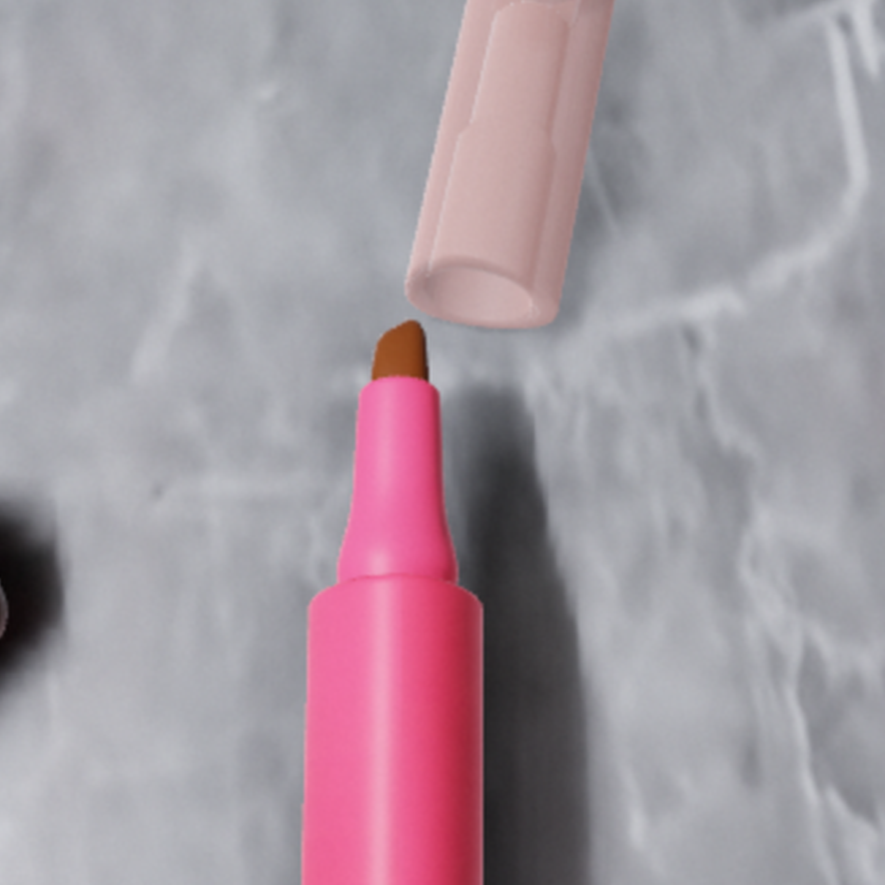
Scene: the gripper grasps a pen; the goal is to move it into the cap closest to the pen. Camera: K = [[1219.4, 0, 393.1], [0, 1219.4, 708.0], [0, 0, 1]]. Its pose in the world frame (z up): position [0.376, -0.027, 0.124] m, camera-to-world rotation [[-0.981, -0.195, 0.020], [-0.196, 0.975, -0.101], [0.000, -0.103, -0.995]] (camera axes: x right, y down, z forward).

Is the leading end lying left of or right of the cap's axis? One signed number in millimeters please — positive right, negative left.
-6.3
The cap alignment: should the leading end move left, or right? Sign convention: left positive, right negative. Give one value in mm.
-6.3
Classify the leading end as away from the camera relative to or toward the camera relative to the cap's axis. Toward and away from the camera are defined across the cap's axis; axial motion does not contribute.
Toward
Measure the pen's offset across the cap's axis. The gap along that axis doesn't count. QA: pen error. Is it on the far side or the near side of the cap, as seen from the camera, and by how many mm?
Near side, 9.1 mm
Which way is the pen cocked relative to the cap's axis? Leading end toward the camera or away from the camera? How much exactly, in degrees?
Away, 5°
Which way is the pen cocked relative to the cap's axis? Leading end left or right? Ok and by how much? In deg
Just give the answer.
Left, 10°
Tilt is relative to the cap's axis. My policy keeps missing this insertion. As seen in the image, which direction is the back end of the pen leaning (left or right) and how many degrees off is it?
Right, 10 degrees
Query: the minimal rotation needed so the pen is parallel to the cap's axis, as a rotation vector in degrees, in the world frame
[-5, 0, -11]
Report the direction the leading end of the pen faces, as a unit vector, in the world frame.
[0.18, -0.98, -0.08]
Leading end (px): (405, 319)
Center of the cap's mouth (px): (477, 297)
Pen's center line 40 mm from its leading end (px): (400, 753)
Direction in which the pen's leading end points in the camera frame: [0.01, -0.98, 0.18]
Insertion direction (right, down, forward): [0.20, -0.98, 0.09]
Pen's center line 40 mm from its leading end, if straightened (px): (316, 748)
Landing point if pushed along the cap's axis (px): (421, 240)
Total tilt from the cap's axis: 12°
